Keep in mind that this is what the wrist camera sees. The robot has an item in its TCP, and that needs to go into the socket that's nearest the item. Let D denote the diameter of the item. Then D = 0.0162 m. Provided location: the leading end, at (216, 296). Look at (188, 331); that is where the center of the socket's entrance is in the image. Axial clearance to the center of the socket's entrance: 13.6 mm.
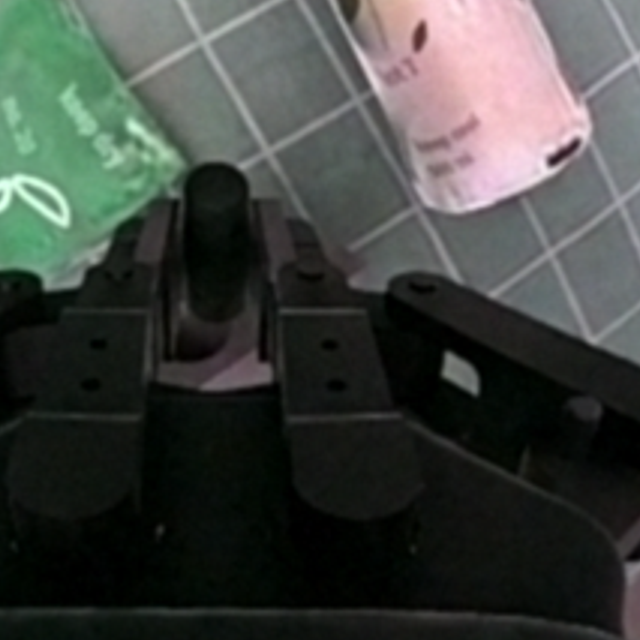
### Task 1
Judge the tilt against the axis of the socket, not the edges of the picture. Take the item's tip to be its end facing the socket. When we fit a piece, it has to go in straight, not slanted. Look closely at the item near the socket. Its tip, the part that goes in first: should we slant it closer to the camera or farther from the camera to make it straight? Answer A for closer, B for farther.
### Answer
A

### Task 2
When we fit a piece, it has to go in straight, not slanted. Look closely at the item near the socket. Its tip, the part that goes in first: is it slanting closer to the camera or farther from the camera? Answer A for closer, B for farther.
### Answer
B

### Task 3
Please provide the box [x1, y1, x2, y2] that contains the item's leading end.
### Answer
[184, 270, 249, 323]

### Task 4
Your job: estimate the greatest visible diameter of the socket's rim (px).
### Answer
84 px

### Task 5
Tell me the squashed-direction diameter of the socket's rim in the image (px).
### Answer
61 px

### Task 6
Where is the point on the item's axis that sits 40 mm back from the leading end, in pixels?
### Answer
(215, 189)

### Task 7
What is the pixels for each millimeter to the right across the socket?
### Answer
3.8

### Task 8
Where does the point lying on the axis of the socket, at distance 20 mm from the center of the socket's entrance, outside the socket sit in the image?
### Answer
(183, 278)

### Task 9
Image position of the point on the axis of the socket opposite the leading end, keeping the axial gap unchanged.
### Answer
(185, 296)

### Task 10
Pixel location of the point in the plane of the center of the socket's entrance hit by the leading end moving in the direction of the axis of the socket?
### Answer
(218, 331)
